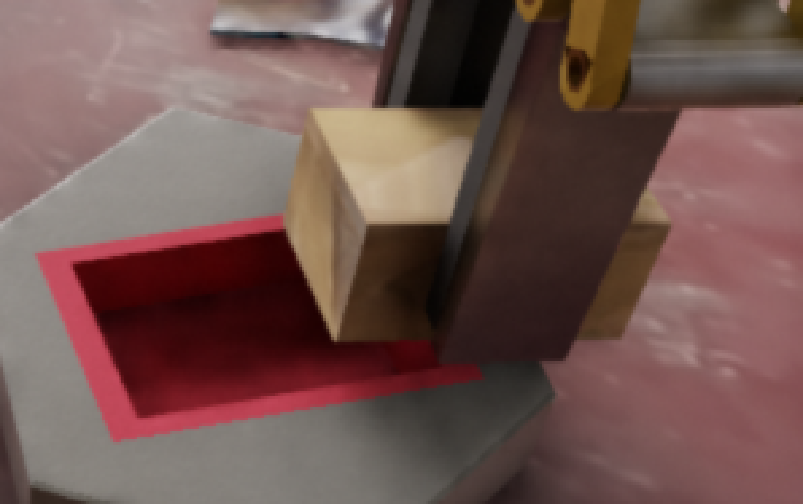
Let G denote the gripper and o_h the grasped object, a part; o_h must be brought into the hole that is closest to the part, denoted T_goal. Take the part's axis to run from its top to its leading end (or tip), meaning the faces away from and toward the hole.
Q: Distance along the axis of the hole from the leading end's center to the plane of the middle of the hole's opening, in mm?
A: 6.5 mm
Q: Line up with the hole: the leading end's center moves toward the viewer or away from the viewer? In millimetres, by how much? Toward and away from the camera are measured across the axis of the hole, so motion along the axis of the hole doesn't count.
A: 13.2 mm toward
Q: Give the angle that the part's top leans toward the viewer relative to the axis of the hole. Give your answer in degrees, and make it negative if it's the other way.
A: -7.5
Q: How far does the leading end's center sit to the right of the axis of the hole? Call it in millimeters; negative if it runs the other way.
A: 31.7
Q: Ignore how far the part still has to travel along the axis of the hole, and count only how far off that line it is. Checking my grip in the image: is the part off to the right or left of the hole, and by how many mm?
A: Right, 31.7 mm
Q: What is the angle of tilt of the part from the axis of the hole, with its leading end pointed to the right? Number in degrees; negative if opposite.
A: -1.2
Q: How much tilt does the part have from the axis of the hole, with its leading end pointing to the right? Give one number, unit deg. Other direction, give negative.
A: -1.2
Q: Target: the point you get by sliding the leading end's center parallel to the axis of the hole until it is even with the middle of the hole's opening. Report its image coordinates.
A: (438, 302)
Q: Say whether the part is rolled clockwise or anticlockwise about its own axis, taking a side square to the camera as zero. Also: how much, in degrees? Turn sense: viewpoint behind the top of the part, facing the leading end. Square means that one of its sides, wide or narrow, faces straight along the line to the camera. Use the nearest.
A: 27.1° anticlockwise
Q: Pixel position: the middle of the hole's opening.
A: (251, 313)
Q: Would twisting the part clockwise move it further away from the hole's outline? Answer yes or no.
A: Yes
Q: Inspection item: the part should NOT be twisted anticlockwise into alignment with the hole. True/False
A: False
